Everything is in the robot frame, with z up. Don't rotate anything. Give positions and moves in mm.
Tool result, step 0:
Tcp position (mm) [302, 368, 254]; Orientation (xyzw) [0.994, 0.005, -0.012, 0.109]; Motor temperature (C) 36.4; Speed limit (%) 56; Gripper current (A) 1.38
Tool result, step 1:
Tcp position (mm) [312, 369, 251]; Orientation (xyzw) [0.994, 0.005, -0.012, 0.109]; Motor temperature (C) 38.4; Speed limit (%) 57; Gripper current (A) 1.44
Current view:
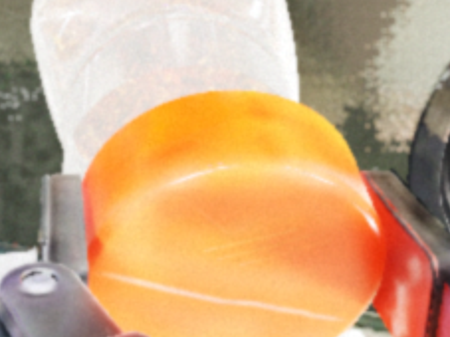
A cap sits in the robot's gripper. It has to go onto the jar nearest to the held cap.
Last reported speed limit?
57%

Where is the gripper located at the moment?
[312, 369, 251]

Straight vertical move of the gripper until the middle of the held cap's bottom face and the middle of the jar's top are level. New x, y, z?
[312, 369, 245]
